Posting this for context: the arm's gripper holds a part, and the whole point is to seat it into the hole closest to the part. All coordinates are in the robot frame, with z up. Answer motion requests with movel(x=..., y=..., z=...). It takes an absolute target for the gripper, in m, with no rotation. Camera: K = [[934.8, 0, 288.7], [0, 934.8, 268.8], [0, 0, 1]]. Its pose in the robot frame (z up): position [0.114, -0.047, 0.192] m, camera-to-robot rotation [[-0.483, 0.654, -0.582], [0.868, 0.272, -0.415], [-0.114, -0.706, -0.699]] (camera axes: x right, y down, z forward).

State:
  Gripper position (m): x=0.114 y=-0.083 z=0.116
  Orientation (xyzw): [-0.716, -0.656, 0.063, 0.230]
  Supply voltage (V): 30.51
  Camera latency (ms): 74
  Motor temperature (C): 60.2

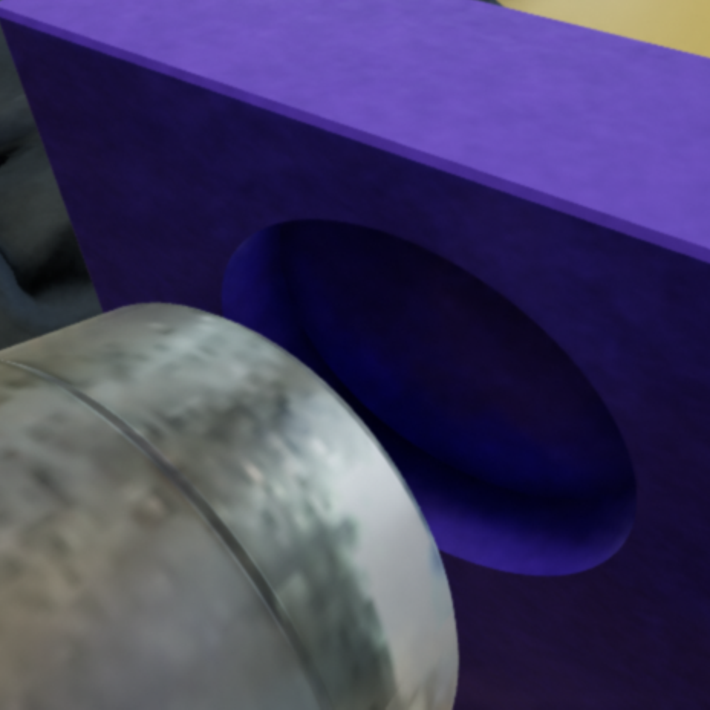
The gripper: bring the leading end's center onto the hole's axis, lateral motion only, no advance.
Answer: movel(x=0.114, y=-0.079, z=0.110)

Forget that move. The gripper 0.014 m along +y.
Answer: movel(x=0.114, y=-0.069, z=0.116)
